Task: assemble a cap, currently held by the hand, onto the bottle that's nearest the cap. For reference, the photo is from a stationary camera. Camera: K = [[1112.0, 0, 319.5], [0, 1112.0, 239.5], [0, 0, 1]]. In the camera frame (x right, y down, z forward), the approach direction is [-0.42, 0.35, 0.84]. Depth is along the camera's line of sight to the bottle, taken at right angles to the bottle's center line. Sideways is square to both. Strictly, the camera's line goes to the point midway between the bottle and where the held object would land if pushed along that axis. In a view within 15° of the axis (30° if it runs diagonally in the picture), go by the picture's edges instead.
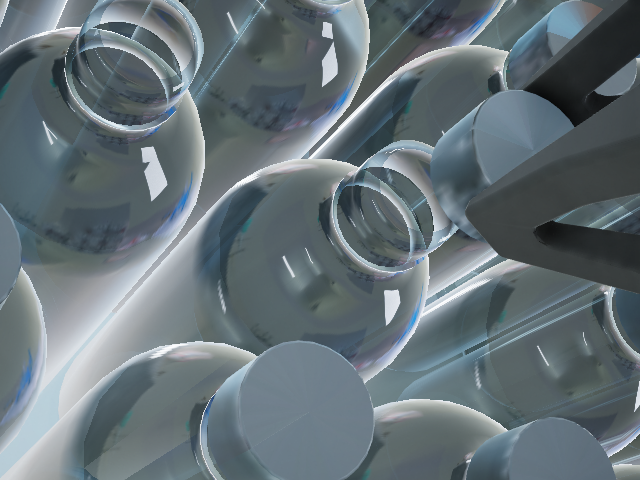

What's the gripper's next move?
Move the cap 8 mm toward the top of the picture and 6 mm to the near side. Then slide it straight on.
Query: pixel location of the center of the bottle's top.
[419, 190]
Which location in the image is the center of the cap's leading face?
[487, 183]
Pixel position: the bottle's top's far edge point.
[454, 164]
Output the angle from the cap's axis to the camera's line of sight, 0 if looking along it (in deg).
41
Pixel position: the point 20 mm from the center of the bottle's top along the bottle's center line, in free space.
[467, 152]
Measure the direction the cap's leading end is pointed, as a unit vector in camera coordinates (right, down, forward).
[-0.42, 0.35, 0.84]
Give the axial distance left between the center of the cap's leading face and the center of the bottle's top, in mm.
12
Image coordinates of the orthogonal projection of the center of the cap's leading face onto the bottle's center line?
[448, 167]
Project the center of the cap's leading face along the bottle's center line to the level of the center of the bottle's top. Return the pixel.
[457, 205]
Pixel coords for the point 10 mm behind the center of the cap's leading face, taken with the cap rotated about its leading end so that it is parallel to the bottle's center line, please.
[513, 164]
